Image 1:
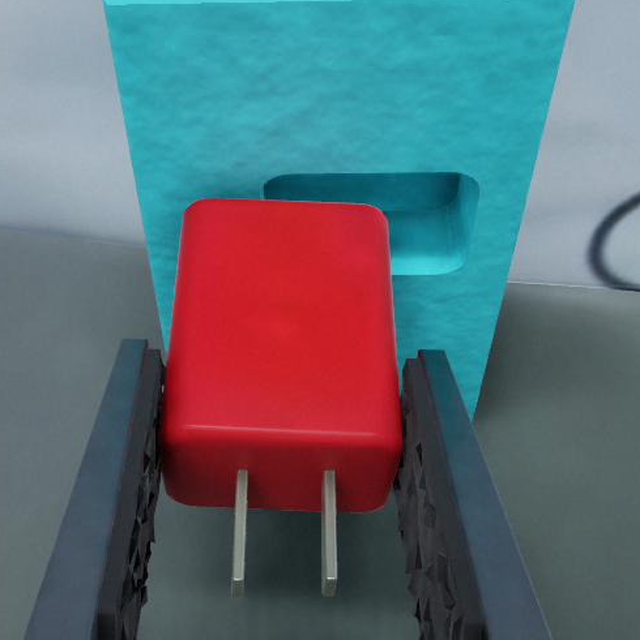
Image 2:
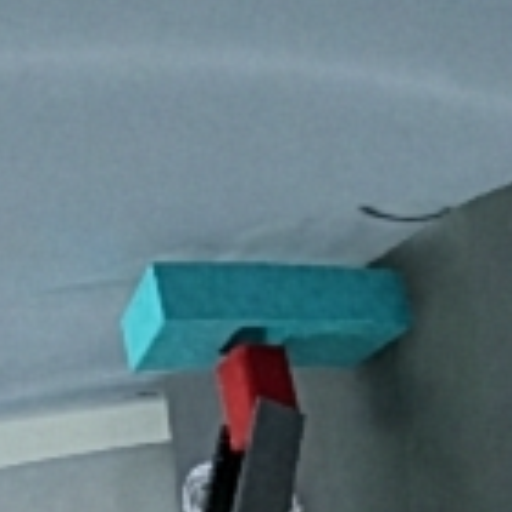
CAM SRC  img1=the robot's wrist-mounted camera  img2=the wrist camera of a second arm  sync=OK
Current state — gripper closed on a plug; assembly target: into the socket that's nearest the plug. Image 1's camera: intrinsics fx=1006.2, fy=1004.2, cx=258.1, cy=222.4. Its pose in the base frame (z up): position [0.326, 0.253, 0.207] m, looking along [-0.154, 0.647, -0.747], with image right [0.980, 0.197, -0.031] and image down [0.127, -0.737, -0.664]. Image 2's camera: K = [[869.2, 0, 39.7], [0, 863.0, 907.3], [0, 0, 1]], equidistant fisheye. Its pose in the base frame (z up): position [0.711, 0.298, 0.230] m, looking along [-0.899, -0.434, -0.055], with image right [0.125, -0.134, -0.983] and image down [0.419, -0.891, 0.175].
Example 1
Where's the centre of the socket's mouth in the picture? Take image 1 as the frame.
(367, 226)

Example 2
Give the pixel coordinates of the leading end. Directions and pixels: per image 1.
(283, 242)

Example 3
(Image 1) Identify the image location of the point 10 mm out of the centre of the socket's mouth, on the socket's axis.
(370, 269)

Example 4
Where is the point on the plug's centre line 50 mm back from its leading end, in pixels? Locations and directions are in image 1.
(277, 500)

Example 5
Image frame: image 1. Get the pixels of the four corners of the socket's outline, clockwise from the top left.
(258, 174), (484, 171), (464, 274), (263, 275)

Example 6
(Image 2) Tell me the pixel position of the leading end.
(249, 355)

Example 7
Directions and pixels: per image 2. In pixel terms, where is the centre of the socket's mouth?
(255, 340)

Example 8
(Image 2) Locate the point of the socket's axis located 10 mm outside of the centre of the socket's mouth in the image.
(259, 359)

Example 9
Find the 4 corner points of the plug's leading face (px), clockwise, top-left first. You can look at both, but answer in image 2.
(212, 367), (238, 342), (288, 343), (259, 366)

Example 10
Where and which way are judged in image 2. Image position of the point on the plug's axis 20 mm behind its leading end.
(257, 392)

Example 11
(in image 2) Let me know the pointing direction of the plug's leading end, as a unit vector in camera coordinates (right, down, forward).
[-0.17, -0.94, -0.28]

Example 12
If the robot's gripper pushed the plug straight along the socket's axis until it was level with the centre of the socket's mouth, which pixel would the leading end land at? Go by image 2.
(248, 351)

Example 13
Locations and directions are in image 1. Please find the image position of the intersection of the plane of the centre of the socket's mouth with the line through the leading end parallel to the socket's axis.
(283, 234)

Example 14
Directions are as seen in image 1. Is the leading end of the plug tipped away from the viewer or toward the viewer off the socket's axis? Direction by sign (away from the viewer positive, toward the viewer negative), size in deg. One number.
-1

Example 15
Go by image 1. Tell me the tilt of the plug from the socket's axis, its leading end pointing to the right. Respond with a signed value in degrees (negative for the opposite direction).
+1

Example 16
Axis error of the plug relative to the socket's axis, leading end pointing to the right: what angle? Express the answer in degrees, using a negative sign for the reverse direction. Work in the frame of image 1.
+1

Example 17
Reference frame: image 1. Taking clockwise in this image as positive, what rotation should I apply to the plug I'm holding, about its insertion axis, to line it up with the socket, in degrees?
-3°

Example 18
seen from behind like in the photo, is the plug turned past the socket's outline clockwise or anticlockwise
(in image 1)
clockwise

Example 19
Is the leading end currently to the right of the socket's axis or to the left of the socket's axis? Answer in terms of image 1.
Left

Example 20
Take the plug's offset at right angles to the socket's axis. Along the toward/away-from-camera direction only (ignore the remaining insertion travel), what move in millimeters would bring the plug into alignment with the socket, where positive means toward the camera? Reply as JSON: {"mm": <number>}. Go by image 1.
{"mm": 1.3}

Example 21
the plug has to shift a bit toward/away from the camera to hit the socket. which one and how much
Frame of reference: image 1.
toward, 1.3 mm

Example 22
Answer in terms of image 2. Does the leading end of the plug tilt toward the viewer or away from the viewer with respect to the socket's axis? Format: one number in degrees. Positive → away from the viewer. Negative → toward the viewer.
-1

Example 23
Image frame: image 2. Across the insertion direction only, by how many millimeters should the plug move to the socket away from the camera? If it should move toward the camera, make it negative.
-14.7 mm

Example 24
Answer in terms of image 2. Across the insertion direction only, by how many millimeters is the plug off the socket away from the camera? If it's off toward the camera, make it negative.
+14.7 mm
